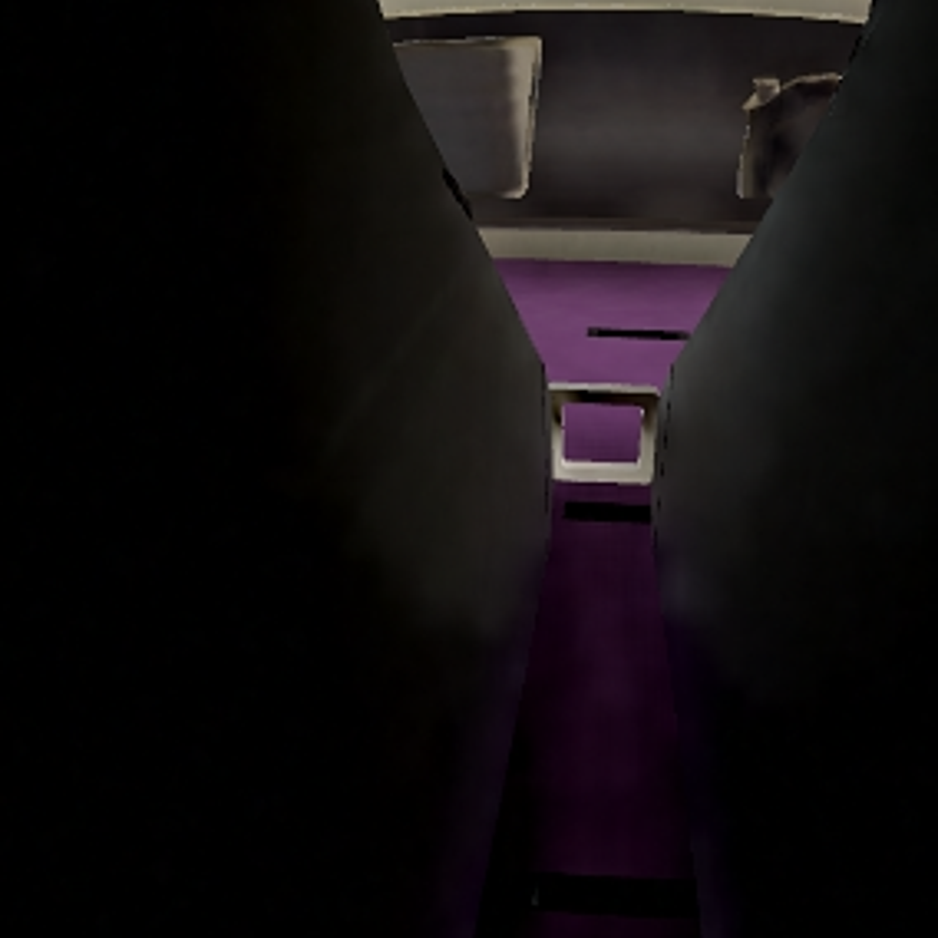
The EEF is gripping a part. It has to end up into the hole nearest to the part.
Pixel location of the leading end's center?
(600, 478)
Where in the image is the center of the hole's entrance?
(637, 513)
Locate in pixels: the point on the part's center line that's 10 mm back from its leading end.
(602, 411)
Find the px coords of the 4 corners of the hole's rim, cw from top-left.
(579, 503), (696, 508), (697, 523), (577, 518)
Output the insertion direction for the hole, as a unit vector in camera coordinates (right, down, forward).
[0.01, 0.88, 0.48]
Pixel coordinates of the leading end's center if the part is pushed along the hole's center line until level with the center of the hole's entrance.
(599, 497)
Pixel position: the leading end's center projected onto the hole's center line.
(639, 494)
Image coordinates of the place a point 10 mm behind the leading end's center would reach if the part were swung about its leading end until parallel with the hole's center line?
(602, 412)
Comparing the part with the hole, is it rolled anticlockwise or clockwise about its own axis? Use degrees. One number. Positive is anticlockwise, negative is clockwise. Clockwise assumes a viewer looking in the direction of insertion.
0.9
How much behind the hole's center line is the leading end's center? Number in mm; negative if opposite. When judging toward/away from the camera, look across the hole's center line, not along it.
3
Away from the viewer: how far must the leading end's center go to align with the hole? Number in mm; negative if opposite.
-3
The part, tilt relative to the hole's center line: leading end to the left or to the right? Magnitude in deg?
left, 0.3 degrees
